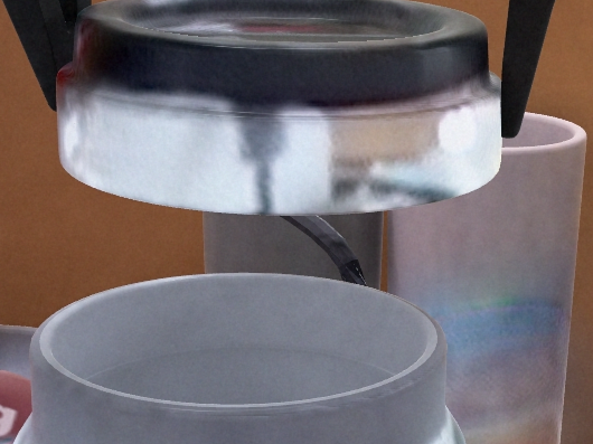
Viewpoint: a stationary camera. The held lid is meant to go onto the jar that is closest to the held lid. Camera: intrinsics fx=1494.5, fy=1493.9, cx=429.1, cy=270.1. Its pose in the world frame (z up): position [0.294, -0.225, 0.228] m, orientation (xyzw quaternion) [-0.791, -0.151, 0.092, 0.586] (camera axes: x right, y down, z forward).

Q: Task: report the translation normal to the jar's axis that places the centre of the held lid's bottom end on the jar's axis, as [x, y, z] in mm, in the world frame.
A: [-4.0, -10.1, 0.0]

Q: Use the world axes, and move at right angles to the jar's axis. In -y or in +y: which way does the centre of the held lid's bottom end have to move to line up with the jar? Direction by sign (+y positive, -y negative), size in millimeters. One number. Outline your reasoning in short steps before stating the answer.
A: Move right ≈ -8.1 mm, along [0.90, 0.44, 0.00]
Move away from the camera ≈ -7.3 mm, along [-0.44, 0.90, 0.00]
y: -8.1 × 0.44 + -7.3 × 0.9 = -10.1 mm
Final answer: -10.1

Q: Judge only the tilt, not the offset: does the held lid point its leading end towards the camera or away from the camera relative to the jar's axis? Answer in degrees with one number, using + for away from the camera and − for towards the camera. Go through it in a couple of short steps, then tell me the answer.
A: If it were straight, the held lid would be seen about 77° from end-on
It's seen about 77° from end-on
Its back end leans 77 - 77 = 0°
Final answer: 0

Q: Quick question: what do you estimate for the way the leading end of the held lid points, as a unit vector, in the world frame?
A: [-0.01, 0.00, -1.00]

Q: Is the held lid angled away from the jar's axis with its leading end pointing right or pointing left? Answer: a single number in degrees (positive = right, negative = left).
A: 0

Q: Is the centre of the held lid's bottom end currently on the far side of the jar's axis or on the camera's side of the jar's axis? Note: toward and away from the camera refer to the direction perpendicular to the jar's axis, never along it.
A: far side

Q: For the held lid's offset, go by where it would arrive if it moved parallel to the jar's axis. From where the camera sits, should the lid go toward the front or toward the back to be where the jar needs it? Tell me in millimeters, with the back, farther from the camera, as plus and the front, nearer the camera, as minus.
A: -7.3 mm

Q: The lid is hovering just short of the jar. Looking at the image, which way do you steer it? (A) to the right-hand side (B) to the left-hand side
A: B
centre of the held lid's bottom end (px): (282, 158)
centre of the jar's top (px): (241, 332)
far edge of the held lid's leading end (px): (280, 114)
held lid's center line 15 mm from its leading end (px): (283, 82)
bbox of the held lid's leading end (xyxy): [59, 114, 499, 217]
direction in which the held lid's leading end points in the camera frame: [-0.04, 0.95, 0.30]
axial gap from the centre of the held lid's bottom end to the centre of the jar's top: 33.3 mm
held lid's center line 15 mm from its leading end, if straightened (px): (283, 82)
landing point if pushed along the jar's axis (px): (282, 319)
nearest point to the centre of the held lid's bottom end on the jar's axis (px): (240, 167)
